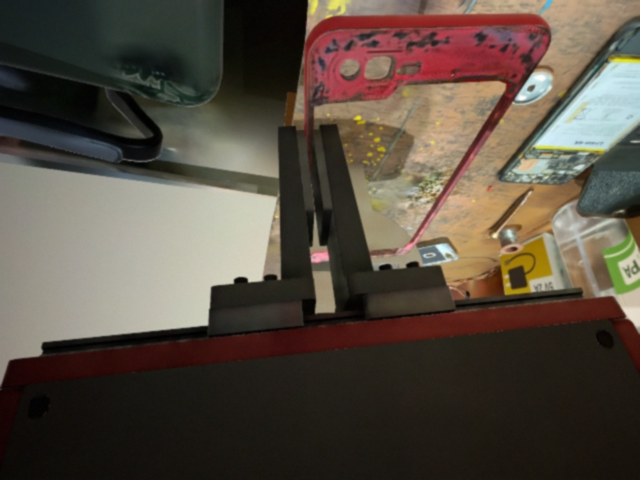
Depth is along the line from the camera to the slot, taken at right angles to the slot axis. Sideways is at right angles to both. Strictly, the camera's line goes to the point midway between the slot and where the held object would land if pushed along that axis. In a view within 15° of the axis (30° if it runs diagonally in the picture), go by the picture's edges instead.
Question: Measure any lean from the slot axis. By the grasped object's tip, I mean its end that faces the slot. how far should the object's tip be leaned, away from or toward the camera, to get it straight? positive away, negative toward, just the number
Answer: +2.3°

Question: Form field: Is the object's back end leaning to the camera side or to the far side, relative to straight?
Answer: The back end leans 2.3° to the far side.

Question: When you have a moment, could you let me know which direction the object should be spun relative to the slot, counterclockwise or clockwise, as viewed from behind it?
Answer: Clockwise

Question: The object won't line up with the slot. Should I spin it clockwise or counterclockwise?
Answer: Spin it 7.8° clockwise.

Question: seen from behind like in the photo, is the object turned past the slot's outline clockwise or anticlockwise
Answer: anticlockwise

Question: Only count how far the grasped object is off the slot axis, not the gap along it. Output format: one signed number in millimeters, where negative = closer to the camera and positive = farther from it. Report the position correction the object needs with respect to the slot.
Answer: 8

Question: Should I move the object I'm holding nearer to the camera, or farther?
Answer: I should move it farther.

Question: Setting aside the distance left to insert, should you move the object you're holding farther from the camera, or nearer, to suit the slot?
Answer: Farther
